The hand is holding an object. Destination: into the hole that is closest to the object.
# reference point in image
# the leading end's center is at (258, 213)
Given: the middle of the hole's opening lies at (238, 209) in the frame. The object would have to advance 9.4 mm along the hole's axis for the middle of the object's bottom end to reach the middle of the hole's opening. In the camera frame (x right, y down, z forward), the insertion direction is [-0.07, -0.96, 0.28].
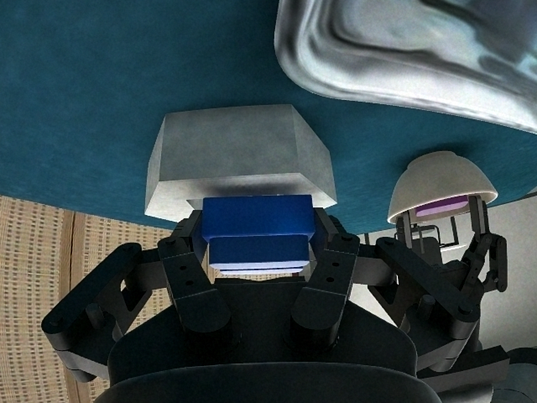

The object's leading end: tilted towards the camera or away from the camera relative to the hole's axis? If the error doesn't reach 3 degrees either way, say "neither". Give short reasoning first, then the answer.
If it were straight, the object would be seen about 76° from end-on
It's seen about 71° from end-on
Its tail end leans 76 - 71 = 5° towards the camera, so its leading end points away from the camera
So: away
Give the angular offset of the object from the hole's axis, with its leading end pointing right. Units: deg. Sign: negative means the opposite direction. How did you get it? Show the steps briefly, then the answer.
Leading end at (258, 213)
30 mm back along its center line: (259, 258)
If it were straight, that would be at (261, 259)
The difference has a component of 1.6 px left
At about 1.6 px/mm, that's 1.6 / 1.6 = 1.0 mm
Its tail end leans asin(1.0 / 30) = 2° that way, so its leading end points right
So: 2
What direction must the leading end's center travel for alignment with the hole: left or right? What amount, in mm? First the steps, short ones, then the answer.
Leading end at (258, 213), hole at (238, 209)
Gap along the axis ≈ 9.4 mm
Pushed straight in, it lands at (257, 199)
Its miss has a component of 19.6 px right
Scale that way ≈ 1.42 px/mm
Offset = 19.6 / 1.42 = 13.8 mm
So: left, 13.8 mm
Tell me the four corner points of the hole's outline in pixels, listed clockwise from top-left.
(185, 199), (283, 193), (278, 217), (205, 221)
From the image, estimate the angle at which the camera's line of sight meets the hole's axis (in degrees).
75 degrees
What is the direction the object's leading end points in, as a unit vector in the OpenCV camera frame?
[-0.04, -0.93, 0.36]
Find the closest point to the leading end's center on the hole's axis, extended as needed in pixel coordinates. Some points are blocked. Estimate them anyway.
(238, 222)
